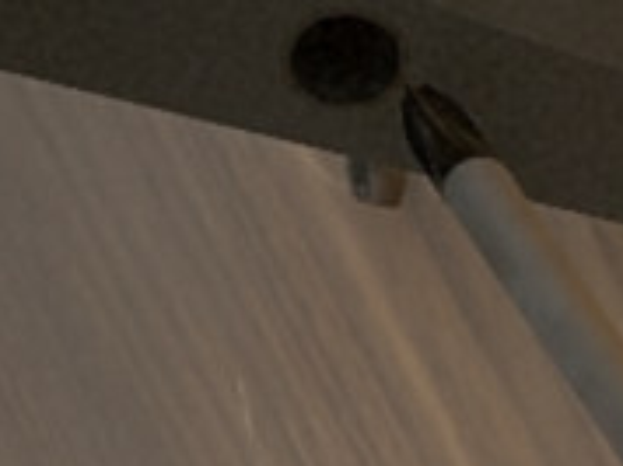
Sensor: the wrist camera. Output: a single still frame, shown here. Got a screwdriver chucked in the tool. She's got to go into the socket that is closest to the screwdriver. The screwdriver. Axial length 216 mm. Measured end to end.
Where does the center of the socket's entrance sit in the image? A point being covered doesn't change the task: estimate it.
(346, 61)
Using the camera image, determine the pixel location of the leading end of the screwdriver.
(414, 93)
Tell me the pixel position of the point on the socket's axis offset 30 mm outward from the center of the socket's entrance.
(496, 329)
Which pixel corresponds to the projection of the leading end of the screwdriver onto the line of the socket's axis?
(374, 111)
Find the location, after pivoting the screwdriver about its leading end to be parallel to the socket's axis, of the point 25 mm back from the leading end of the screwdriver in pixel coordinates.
(540, 317)
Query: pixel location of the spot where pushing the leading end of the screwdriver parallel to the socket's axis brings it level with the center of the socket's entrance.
(385, 44)
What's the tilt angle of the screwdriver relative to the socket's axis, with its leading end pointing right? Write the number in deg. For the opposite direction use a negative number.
-4
